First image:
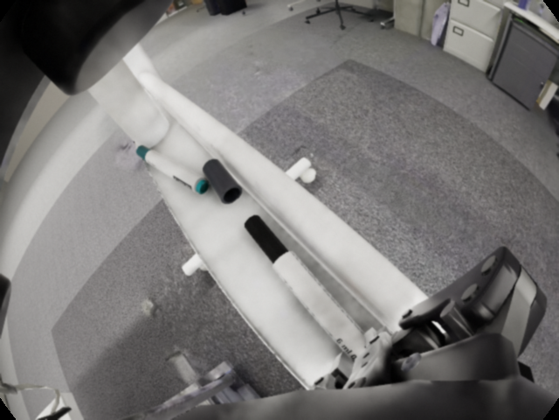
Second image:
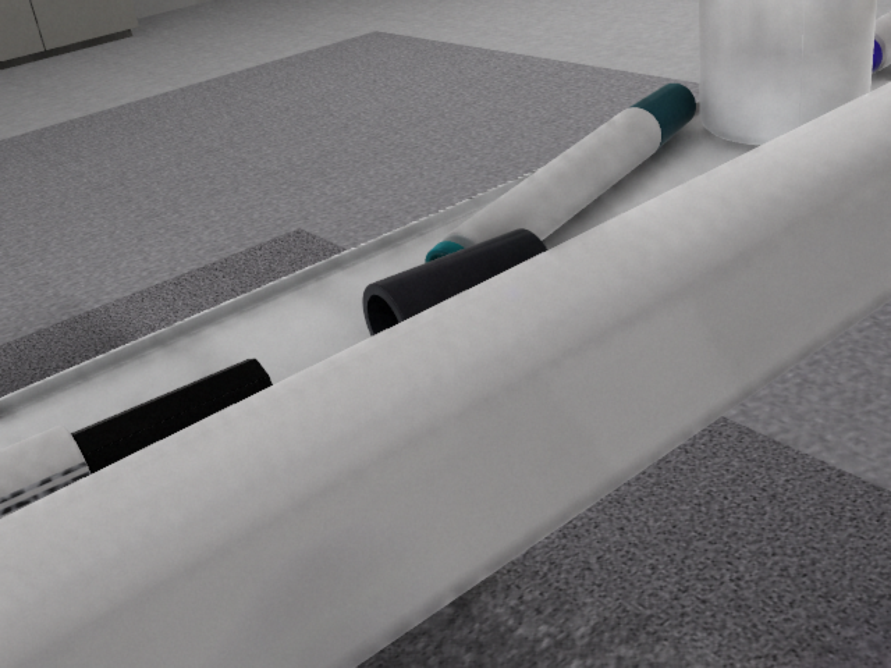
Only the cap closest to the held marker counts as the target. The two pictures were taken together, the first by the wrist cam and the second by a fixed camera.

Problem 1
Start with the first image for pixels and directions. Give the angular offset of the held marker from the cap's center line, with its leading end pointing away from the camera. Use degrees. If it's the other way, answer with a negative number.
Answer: 0

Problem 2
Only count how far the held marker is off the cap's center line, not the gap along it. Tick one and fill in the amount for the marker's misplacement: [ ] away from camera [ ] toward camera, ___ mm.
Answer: Away from camera, 1.7 mm

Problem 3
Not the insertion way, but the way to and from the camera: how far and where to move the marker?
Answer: 1.7 mm closer to the camera

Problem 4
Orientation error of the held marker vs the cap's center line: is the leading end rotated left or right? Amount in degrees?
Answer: left, 1°

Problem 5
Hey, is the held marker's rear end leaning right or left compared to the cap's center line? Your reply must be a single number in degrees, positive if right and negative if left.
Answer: +1
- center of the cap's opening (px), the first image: [231, 194]
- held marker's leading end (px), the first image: [251, 221]
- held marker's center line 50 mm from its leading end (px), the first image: [293, 272]
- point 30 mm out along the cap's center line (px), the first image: [250, 220]
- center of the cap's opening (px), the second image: [387, 326]
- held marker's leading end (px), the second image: [263, 387]
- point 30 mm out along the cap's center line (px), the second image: [262, 379]
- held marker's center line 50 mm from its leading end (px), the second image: [19, 494]
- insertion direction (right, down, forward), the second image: [0.82, -0.36, 0.44]
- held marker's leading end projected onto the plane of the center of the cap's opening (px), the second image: [388, 333]
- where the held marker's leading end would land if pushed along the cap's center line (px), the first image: [232, 195]
